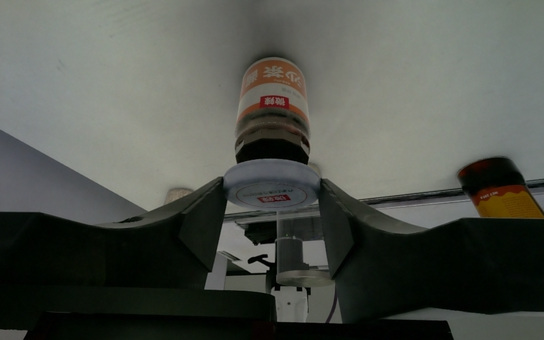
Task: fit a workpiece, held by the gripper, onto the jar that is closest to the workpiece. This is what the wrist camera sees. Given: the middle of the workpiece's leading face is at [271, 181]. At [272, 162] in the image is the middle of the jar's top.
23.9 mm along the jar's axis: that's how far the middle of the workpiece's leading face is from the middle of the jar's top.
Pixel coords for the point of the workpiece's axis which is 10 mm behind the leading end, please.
[271, 195]
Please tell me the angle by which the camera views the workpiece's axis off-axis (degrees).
66.6
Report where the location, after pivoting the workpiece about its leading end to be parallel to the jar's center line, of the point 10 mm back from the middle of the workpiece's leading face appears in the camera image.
[271, 195]
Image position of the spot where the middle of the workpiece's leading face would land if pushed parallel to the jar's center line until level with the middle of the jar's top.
[272, 153]
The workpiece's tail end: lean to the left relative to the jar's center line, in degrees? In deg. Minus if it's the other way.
-0.5
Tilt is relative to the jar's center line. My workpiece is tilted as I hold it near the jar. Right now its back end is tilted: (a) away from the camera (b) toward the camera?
a
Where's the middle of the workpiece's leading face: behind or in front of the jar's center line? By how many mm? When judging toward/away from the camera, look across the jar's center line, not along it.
11.6 mm in front
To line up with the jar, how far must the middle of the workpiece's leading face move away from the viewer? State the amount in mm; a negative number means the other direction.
11.6
